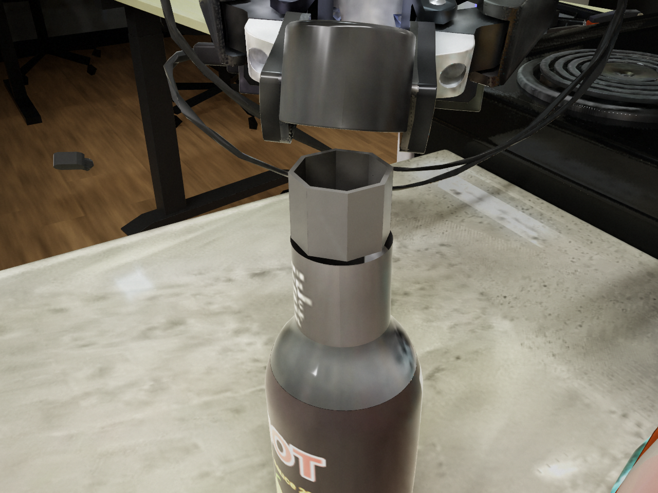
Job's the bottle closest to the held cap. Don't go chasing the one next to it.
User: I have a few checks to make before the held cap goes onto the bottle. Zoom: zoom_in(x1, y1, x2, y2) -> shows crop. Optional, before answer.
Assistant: zoom_in(250, 0, 510, 260)
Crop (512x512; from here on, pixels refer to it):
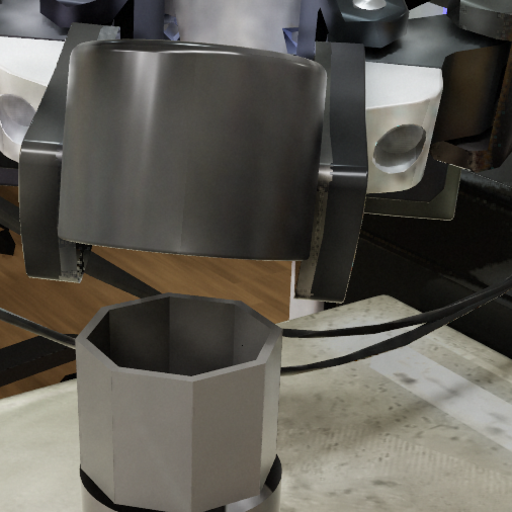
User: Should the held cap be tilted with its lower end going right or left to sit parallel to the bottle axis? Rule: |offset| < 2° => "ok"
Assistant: Right
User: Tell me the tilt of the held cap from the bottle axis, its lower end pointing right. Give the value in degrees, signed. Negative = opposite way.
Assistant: -5
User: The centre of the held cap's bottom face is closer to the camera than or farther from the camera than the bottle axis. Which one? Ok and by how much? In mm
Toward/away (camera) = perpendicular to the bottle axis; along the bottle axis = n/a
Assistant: 0.0 mm
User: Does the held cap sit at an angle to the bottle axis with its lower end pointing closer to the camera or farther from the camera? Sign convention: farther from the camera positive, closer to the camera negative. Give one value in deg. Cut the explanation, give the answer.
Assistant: -18
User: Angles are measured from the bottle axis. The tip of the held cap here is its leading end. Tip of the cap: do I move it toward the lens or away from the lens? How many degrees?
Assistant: Away from the lens, 18°
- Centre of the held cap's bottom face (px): (183, 249)
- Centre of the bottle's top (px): (179, 333)
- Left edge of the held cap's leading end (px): (55, 237)
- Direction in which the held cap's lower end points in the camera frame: [-0.09, 0.97, 0.24]
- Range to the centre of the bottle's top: 17.3 cm
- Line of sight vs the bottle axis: 65°
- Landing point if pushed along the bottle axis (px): (182, 333)
